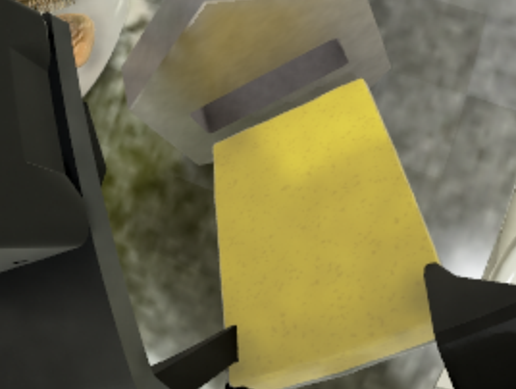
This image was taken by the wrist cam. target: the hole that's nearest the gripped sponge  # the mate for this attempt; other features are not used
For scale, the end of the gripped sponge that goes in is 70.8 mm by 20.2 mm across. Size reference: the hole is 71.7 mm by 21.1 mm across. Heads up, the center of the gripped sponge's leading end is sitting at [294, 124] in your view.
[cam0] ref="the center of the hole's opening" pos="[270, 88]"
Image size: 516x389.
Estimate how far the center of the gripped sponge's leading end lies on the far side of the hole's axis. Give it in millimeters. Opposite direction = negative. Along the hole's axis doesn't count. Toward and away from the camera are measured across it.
7.1

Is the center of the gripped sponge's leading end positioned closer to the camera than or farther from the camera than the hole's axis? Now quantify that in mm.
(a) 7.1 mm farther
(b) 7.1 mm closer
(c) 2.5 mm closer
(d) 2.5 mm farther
a

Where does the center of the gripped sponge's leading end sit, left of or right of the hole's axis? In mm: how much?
3.6 mm right

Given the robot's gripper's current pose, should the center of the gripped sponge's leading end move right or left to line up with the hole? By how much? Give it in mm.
3.6 mm left

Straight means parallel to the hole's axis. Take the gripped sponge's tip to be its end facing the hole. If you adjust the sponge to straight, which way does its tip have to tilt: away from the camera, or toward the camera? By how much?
Toward the camera, 16 degrees

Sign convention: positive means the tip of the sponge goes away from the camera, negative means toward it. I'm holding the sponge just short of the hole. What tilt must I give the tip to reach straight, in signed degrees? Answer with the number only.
-16

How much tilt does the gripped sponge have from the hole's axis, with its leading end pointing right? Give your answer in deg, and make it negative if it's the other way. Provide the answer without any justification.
7

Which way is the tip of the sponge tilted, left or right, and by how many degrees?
Right, 7 degrees

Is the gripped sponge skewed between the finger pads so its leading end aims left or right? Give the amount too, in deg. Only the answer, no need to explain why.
3° left

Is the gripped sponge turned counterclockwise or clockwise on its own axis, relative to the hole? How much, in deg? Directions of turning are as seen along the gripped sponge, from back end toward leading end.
1° counterclockwise

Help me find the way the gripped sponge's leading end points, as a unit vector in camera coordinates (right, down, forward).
[-0.12, -0.61, 0.79]

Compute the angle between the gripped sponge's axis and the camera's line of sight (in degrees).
43

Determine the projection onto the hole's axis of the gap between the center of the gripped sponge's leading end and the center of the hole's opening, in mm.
17.3

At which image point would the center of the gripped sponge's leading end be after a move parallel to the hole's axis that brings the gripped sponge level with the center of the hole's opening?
[281, 94]

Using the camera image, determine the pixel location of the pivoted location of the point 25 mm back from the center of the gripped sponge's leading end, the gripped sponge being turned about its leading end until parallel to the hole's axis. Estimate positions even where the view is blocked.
[314, 173]
